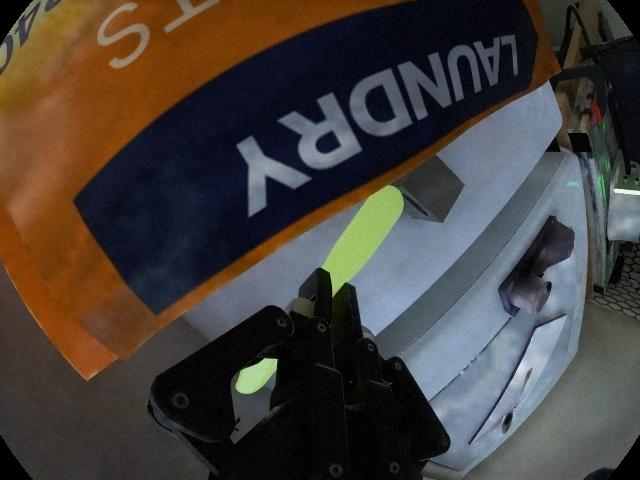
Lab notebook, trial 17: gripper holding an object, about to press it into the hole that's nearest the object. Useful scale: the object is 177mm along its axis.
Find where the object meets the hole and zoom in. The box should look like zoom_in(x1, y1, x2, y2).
zoom_in(240, 110, 460, 330)
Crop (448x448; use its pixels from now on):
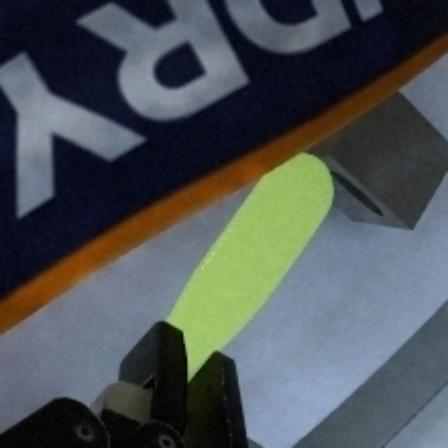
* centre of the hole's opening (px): [357, 193]
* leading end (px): [320, 160]
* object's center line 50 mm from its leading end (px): [214, 302]
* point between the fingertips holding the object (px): [176, 359]
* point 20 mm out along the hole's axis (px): [322, 246]
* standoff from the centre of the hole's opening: 2 mm
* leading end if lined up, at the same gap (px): [353, 200]
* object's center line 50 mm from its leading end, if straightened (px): [219, 307]
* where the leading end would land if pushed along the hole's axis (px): [325, 153]
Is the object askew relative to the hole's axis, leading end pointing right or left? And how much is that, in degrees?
right, 2.3°
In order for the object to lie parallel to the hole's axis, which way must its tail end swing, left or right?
right
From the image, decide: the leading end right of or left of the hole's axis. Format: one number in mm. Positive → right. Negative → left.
-14
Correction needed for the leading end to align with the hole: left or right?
right
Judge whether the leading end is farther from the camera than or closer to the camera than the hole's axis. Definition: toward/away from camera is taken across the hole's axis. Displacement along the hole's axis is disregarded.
closer
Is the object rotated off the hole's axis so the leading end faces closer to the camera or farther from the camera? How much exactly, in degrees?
closer, 4.0°
